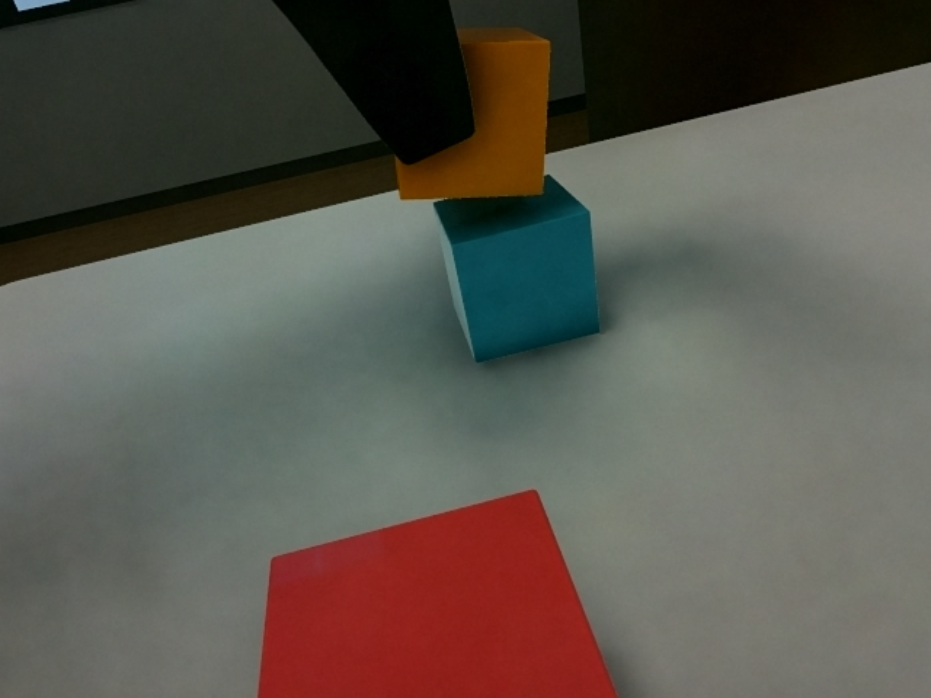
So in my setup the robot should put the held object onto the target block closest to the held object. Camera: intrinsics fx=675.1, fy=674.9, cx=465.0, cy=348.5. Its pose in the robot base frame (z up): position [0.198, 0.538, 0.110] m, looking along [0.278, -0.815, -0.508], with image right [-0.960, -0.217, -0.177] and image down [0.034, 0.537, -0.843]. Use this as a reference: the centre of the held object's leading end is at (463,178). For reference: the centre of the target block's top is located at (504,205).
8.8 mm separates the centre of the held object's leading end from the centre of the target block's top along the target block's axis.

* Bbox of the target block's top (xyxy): [430, 172, 591, 244]
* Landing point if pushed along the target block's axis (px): (468,206)

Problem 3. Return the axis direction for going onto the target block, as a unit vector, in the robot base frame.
[0.00, 0.00, -1.00]

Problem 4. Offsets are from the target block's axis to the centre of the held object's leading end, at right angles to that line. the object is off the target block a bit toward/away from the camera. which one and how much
away, 5.3 mm

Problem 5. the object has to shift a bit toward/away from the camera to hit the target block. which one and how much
toward, 5.3 mm

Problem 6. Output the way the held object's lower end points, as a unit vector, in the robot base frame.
[0.17, 0.06, -0.98]

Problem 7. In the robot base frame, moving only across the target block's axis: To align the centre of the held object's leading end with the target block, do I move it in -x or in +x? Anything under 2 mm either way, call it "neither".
-x

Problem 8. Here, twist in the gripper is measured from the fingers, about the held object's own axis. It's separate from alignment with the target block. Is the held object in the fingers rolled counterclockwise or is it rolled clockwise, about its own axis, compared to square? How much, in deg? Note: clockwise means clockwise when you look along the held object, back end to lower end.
Counterclockwise, 2.7 degrees

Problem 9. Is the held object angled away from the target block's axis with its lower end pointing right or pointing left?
Left

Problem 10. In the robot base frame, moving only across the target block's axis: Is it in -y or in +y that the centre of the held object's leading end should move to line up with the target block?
+y
